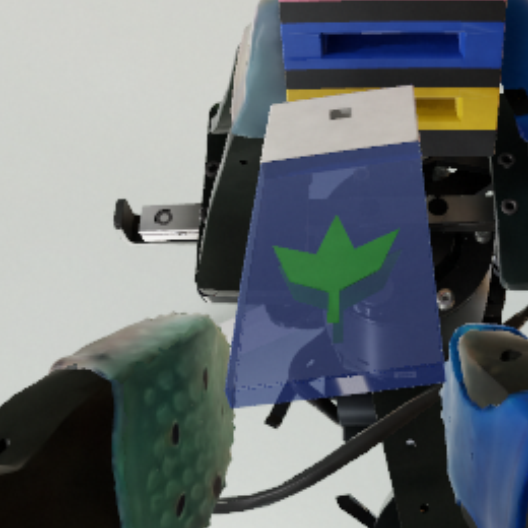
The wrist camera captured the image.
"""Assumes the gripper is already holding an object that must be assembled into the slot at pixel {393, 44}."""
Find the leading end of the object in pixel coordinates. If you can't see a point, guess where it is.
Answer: [342, 102]
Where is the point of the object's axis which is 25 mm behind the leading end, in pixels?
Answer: [340, 169]
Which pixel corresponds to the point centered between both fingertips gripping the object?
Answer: [344, 324]
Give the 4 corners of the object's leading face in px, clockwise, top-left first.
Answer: [270, 104], [413, 84], [415, 100], [274, 120]
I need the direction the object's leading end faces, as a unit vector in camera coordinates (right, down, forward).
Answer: [-0.08, -0.64, 0.77]
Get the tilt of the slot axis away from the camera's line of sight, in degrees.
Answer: 32.1
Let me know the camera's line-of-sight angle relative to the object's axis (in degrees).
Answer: 25.4
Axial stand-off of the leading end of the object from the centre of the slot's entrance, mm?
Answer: 21 mm
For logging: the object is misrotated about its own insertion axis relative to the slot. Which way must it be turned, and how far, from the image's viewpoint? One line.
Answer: clockwise 7.1 degrees
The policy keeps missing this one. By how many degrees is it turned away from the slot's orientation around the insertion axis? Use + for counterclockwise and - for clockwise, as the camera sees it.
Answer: 7.1°
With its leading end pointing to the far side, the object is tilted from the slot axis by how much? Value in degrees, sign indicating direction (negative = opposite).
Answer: +10.3
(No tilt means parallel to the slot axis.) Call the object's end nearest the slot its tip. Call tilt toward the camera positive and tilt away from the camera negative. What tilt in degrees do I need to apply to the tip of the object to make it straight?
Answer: +10.3°
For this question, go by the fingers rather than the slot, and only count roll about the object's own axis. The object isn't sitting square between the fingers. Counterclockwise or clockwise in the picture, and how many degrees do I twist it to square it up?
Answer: Clockwise, 7.3°
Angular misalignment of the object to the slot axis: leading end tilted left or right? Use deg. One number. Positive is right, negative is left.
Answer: -1.4
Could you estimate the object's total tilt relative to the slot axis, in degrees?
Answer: 10.4
